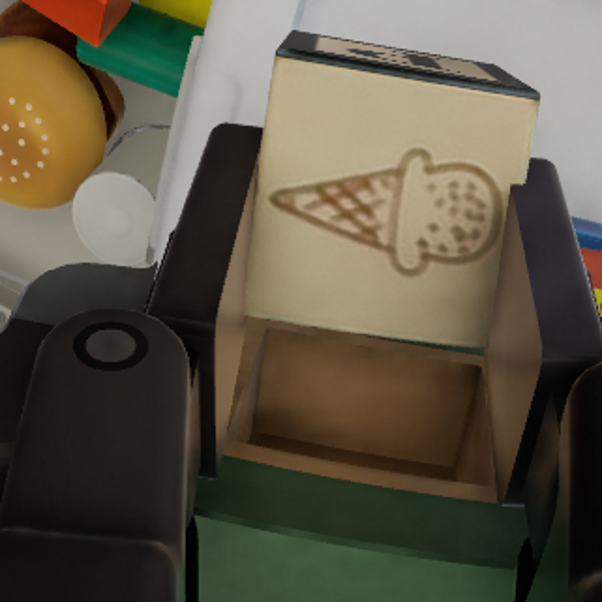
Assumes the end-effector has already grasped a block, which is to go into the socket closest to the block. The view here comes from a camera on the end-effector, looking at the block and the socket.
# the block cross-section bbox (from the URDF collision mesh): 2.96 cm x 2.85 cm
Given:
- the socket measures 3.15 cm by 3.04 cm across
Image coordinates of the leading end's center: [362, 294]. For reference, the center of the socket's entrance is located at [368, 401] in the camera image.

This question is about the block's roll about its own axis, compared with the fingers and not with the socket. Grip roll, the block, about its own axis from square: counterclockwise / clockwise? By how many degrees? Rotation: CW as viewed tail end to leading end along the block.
counterclockwise, 1 deg
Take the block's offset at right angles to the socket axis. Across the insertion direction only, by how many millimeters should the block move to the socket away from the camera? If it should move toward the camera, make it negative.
-3.8 mm
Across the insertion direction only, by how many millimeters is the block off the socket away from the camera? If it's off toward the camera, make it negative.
+3.8 mm
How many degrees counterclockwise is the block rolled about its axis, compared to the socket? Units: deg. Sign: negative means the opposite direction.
5
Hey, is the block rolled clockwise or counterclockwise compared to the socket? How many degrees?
counterclockwise, 5 deg
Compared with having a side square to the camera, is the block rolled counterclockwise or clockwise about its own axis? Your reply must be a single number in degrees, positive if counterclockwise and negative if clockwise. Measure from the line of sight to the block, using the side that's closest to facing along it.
5
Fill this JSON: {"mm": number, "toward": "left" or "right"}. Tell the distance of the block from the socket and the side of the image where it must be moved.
{"mm": 3.3, "toward": "right"}
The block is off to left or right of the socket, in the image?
Left
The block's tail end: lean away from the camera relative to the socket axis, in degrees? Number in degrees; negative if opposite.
5
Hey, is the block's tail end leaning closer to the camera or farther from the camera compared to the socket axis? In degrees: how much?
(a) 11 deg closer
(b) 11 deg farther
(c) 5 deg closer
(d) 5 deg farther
d
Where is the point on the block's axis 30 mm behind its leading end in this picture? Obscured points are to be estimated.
[402, 65]
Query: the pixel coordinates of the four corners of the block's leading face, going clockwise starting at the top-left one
[257, 243], [461, 274], [492, 353], [235, 317]
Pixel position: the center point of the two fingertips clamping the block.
[375, 213]
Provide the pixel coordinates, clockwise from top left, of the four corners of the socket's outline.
[267, 326], [483, 366], [495, 487], [223, 438]
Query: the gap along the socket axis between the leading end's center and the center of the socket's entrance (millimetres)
13.2 mm
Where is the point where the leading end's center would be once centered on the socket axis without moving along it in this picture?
[386, 312]
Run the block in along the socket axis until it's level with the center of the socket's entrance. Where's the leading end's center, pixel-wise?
[346, 382]
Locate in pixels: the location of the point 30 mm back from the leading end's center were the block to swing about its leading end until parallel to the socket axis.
[405, 68]
